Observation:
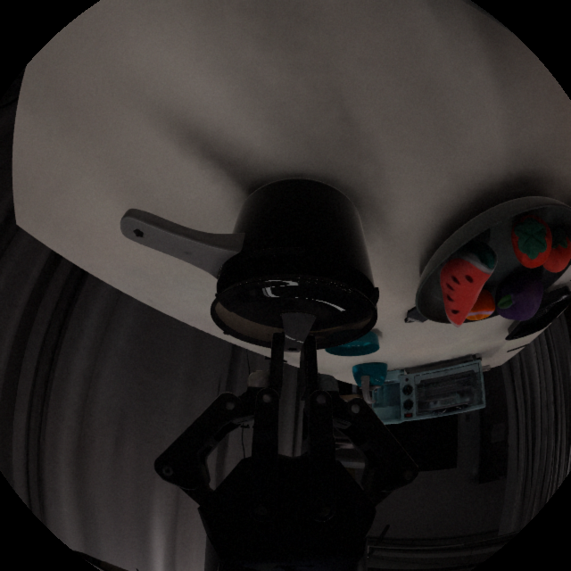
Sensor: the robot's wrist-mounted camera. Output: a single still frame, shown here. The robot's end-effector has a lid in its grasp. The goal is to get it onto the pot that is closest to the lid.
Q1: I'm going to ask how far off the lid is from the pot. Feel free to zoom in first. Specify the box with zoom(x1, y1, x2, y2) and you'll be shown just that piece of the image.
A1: zoom(180, 70, 510, 400)
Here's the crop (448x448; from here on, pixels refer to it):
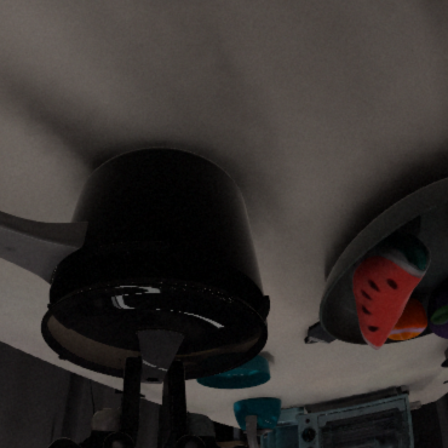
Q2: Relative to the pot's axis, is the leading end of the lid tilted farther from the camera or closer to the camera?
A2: farther
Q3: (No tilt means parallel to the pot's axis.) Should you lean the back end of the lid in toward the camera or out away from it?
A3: away
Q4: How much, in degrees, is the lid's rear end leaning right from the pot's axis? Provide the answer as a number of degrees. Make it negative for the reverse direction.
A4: 1
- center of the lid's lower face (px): (153, 339)
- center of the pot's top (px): (156, 317)
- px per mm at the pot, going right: 1.9
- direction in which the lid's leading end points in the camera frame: [0.05, -0.84, 0.54]
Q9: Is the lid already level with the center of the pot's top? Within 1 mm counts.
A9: no
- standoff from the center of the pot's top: 12.8 mm
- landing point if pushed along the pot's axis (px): (155, 316)
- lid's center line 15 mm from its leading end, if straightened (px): (152, 367)
